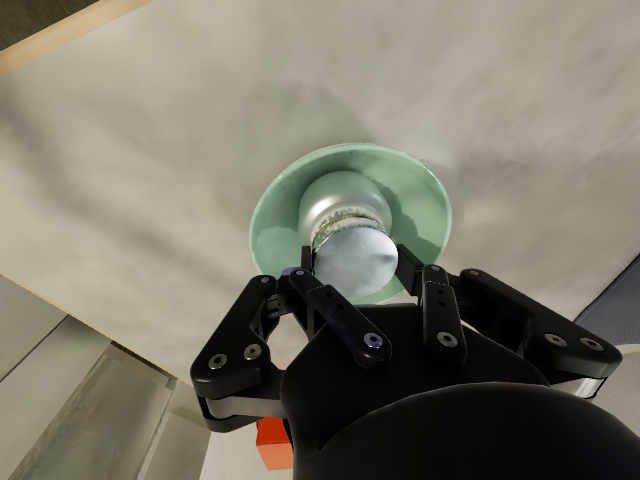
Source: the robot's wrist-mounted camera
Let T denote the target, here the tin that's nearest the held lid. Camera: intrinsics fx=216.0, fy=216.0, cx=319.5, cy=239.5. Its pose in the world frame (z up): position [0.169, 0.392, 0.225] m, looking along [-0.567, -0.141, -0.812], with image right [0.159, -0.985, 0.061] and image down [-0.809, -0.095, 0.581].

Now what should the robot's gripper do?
Tilt the held lid's back end 2 deg left and 8 deg away from the camera, pivoting on its leading end. Move the held lid 4.9 mm toward the camera. Then push it straight on.
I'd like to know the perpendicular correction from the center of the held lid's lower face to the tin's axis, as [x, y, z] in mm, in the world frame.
[4.4, 2.2, 0.0]
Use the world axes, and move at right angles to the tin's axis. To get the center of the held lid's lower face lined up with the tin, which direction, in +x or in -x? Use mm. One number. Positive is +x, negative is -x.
4.4
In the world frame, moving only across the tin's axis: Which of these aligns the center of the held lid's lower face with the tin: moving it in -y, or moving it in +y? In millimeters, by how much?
2.2 mm +y
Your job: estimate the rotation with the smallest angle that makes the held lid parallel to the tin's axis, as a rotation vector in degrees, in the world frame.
[2, -9, 0]
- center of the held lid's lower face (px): (352, 255)
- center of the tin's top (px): (350, 246)
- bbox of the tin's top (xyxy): [312, 213, 386, 273]
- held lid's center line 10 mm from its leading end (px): (355, 262)
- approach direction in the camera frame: [-0.06, -0.58, 0.81]
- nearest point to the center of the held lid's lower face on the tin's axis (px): (351, 251)
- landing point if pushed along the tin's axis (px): (351, 251)
